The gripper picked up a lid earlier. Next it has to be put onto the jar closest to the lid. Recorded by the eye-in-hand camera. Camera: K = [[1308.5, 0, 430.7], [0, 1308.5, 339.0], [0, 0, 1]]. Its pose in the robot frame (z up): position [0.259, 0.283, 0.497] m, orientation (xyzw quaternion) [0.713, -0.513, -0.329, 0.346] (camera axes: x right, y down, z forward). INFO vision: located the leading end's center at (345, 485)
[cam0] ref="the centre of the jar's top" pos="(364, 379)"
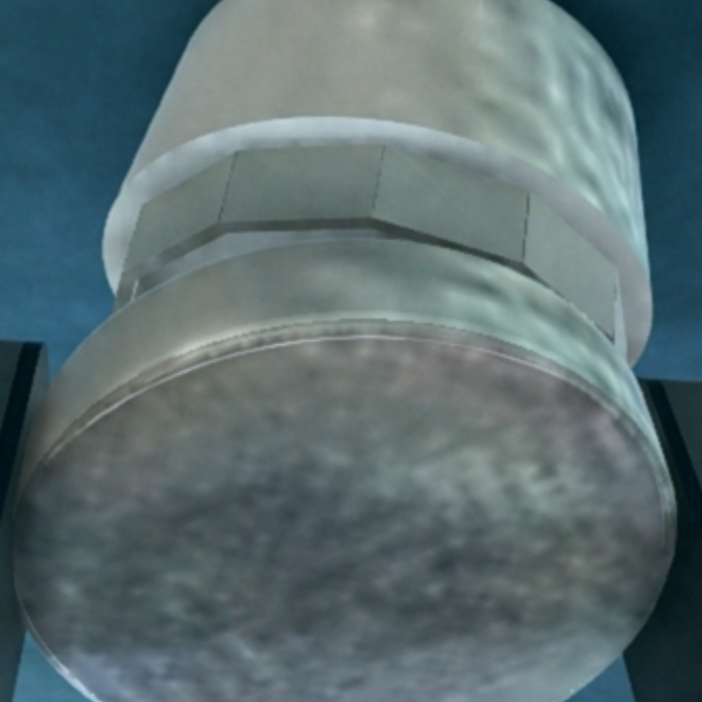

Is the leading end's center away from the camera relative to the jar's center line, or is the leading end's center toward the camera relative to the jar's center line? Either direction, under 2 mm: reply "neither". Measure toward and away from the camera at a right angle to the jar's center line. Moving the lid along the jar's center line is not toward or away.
neither
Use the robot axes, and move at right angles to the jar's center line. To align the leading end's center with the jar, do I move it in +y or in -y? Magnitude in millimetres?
0.1 mm -y
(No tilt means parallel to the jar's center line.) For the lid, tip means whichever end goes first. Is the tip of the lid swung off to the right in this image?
No.
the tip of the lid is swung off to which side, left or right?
left
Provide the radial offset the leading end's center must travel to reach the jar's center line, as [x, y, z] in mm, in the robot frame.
[0.2, -0.1, 0.0]
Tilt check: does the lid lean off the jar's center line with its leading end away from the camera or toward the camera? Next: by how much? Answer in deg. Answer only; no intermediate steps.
19° away
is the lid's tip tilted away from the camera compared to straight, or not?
yes
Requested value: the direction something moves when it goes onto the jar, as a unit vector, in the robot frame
[0.00, 0.00, -1.00]
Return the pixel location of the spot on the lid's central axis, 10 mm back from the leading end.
(350, 569)
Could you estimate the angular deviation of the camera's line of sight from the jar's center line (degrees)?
59
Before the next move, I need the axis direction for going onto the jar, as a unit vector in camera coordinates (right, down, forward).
[0.11, -0.83, 0.54]
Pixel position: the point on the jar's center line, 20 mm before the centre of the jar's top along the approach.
(331, 572)
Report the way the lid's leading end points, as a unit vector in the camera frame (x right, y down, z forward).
[-0.09, -0.63, 0.77]
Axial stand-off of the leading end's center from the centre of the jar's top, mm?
11.3 mm
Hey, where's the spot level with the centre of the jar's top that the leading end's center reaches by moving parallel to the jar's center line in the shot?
(363, 380)
